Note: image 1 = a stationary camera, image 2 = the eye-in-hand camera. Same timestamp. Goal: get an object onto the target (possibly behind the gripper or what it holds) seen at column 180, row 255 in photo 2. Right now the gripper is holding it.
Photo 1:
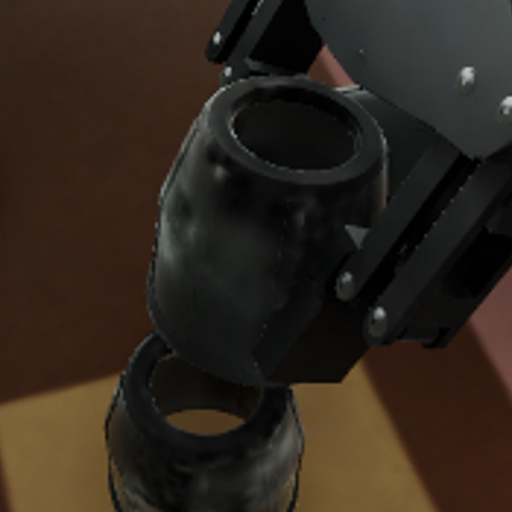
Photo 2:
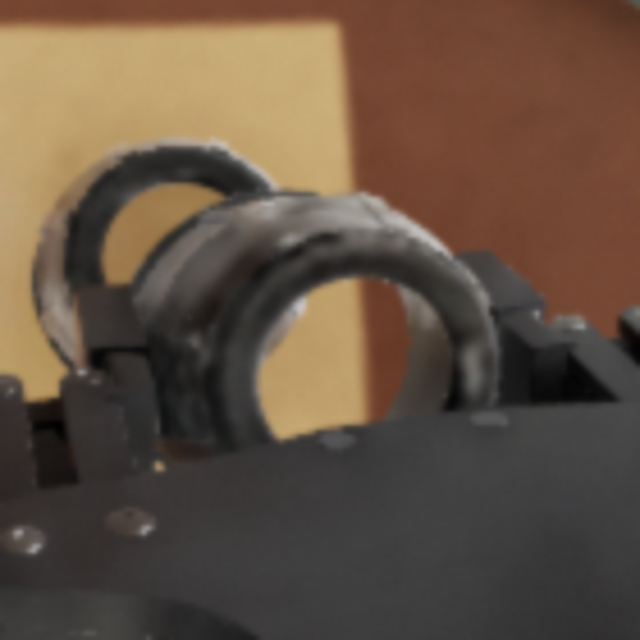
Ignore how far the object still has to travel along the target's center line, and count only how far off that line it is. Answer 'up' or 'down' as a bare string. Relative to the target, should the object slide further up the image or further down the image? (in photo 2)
up

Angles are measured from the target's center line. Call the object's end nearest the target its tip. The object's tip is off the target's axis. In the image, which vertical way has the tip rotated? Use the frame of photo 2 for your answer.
Up

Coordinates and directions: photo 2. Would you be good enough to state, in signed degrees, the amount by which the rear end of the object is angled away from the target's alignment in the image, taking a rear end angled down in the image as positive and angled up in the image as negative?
+7°

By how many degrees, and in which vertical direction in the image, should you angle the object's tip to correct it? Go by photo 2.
7° down

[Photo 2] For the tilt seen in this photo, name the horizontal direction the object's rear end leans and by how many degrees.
Right, 5°

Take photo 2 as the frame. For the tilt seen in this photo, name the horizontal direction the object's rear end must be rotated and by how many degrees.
Left, 5°

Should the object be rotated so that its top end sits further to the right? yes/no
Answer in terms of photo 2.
no

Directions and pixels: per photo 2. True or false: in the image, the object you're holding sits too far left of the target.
False
